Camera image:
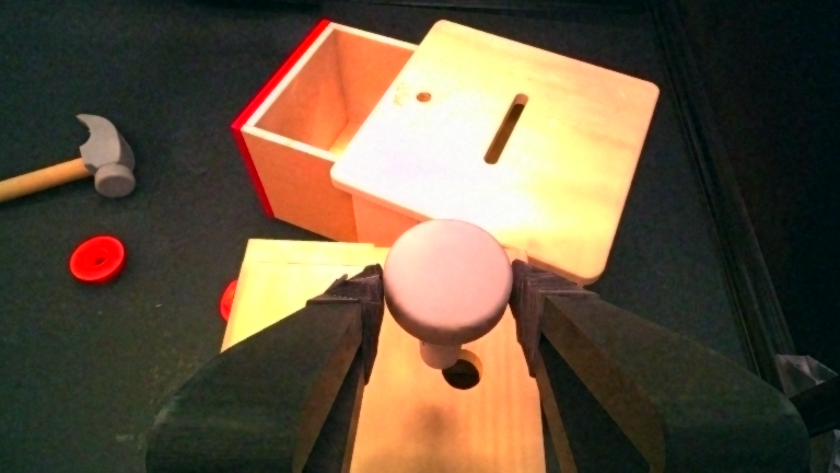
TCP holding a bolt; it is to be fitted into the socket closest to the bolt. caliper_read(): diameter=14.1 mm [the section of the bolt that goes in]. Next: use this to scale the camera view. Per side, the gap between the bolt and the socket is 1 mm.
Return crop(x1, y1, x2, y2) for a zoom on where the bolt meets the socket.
crop(330, 260, 530, 460)
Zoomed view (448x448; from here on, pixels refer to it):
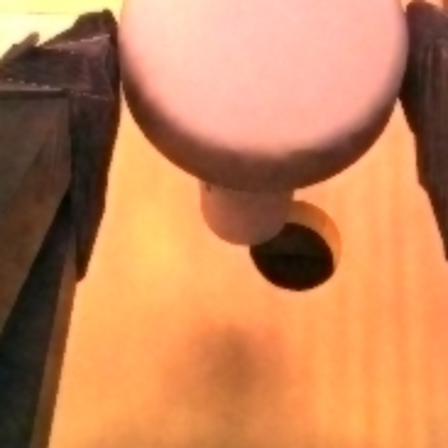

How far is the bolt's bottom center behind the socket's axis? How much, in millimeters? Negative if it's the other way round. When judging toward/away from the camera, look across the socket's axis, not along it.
-6.1

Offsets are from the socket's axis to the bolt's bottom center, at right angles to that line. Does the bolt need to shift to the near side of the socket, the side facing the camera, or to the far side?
far

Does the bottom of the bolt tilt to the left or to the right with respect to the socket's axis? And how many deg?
right, 1°

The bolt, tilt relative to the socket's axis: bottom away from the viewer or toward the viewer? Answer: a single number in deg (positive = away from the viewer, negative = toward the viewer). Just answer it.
-1

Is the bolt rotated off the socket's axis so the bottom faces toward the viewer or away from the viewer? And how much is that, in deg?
toward, 1°

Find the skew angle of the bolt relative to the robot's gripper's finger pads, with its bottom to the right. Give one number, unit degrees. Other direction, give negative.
0

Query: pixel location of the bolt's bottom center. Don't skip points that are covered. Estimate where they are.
[245, 203]

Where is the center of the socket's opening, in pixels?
[295, 244]

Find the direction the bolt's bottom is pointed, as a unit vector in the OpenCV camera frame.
[-0.01, 0.55, 0.83]

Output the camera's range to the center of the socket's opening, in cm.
22.0 cm

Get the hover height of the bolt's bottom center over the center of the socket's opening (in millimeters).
30.2 mm

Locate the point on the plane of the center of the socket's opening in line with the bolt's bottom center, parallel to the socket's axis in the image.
[236, 266]
